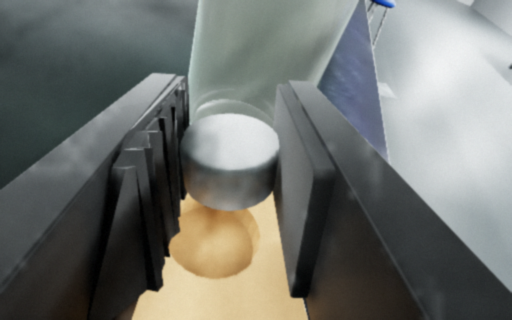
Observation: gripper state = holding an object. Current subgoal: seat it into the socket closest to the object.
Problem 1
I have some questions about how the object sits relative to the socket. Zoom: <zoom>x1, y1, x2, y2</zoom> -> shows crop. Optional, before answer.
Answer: <zoom>100, 100, 320, 320</zoom>
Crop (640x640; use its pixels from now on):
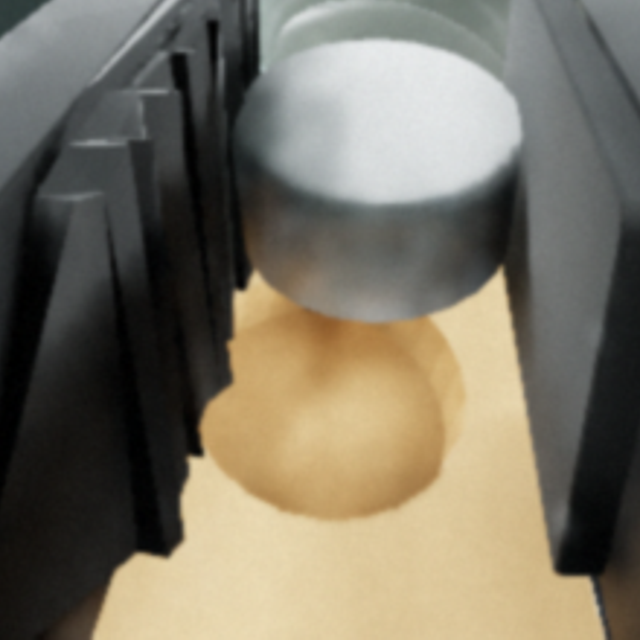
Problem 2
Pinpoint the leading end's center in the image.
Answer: (378, 230)
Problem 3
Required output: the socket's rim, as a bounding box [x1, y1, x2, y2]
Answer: [188, 271, 466, 520]
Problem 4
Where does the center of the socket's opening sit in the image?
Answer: (333, 381)
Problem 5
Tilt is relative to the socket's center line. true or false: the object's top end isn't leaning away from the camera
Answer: false
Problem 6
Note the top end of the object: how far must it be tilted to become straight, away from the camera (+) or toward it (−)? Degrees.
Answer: -4°
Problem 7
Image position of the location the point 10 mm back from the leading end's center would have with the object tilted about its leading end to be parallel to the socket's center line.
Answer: (403, 155)
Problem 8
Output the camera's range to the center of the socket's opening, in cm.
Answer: 9.4 cm
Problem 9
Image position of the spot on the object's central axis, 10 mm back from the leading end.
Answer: (380, 145)
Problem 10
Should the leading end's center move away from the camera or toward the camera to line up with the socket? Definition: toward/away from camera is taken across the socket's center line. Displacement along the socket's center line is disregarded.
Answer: toward
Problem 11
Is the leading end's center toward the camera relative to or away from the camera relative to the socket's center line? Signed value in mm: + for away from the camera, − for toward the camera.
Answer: +4.2
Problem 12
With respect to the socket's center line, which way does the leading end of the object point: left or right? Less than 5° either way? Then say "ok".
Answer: right
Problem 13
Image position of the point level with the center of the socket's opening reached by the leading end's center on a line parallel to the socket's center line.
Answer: (337, 348)
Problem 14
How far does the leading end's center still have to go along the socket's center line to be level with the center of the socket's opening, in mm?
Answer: 20.4 mm
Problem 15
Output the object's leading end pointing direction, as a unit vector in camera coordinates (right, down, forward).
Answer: [-0.07, 0.78, 0.62]
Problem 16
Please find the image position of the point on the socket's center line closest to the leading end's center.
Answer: (375, 264)
